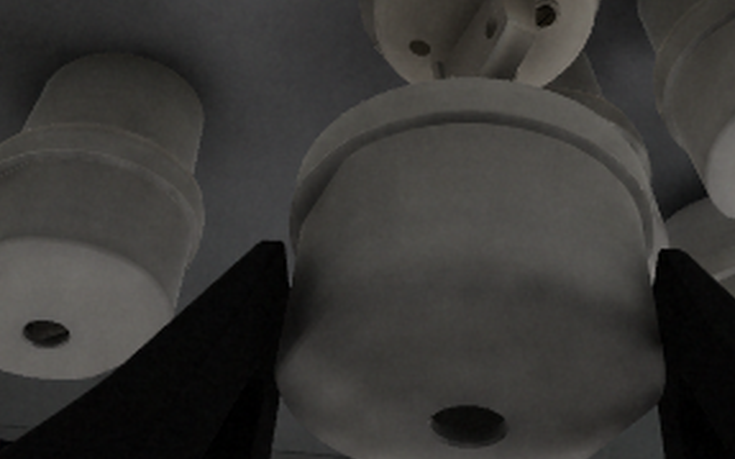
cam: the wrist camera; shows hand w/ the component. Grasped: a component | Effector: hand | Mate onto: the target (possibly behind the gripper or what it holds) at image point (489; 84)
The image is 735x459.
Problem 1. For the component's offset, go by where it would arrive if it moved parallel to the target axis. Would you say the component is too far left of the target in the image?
Yes

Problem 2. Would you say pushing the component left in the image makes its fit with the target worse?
Yes

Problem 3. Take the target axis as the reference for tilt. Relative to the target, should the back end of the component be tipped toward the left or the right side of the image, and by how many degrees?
Toward the right side, 7 degrees

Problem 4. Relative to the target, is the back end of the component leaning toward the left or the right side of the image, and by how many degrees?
Toward the left side, 7 degrees

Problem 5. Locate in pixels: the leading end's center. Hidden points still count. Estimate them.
(471, 209)

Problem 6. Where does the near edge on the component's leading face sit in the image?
(446, 76)

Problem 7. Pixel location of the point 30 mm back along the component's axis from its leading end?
(468, 416)

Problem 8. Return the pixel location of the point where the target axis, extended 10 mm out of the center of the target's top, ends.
(497, 124)

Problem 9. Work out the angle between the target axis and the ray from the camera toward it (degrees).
41°

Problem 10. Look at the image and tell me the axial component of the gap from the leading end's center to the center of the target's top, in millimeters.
26.8 mm

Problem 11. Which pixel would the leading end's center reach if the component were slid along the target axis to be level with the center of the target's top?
(454, 88)

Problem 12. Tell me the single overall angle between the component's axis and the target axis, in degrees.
7°
